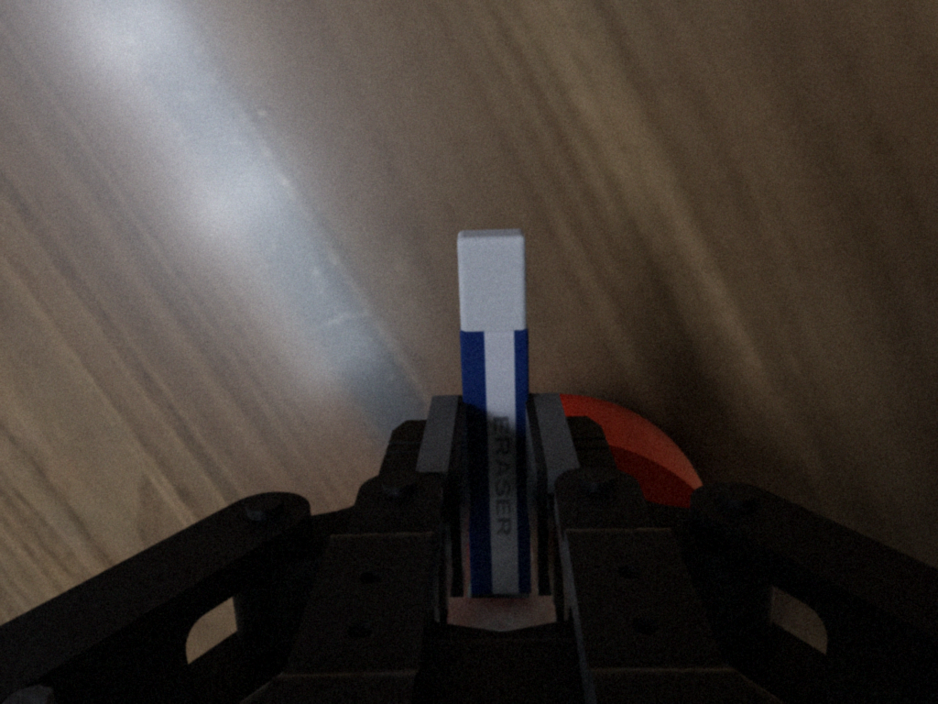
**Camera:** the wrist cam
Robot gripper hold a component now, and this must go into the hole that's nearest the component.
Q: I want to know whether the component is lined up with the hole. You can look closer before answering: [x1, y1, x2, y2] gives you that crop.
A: [360, 380, 630, 650]
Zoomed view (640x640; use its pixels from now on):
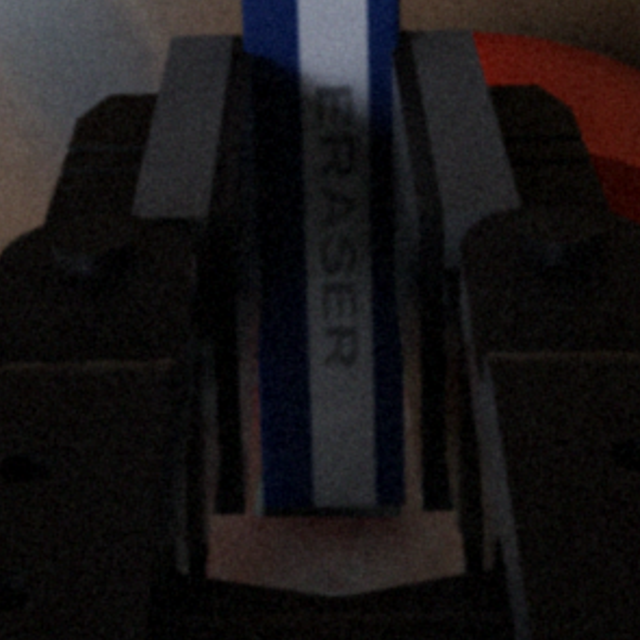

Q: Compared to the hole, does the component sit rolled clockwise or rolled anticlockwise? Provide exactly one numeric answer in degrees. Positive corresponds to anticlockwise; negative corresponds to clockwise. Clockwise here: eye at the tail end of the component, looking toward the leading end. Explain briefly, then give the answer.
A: Across its leading end, its midline runs from [263, 484] to [403, 481]
Matched to the hole, that would run from [263, 481] to [403, 484]
So it's rolled about 4° anticlockwise
Answer: 4

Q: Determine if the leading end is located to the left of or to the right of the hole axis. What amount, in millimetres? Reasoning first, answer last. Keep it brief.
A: Leading end at [333, 483], hole at [329, 493]
Gap along the axis ≈ 3.3 mm
Pushed straight in, it lands at [334, 516]
Its miss has a component of 4.6 px to the right
Scale that way ≈ 11.08 px/mm
Offset = 4.6 / 11.08 = 0.4 mm
Answer: Right, 0.4 mm

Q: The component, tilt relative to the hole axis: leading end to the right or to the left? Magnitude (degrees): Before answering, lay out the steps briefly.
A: Leading end at [333, 483]
30 mm back along its center line: [325, 184]
If it were straight, that would be at [321, 161]
The difference has a component of 2.6 px to the right
At about 11.88 px/mm, that's 2.6 / 11.88 = 0.2 mm
Its tail end leans asin(0.2 / 30) = 0° that way
Answer: 0 deg

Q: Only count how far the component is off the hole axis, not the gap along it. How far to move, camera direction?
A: 4.1 mm away from the camera.

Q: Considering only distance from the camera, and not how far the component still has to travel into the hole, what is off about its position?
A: It is too close to the camera

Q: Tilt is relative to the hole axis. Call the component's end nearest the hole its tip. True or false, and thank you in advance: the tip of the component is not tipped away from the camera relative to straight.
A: False

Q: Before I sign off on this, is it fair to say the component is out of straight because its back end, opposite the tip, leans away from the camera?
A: No

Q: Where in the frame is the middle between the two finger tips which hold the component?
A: [325, 177]

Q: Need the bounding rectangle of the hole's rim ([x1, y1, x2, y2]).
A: [252, 471, 402, 517]

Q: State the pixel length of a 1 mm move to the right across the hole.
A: 11.0

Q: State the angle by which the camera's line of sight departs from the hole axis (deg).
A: 61 deg

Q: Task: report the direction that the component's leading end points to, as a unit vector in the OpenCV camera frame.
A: [0.04, 0.93, 0.37]
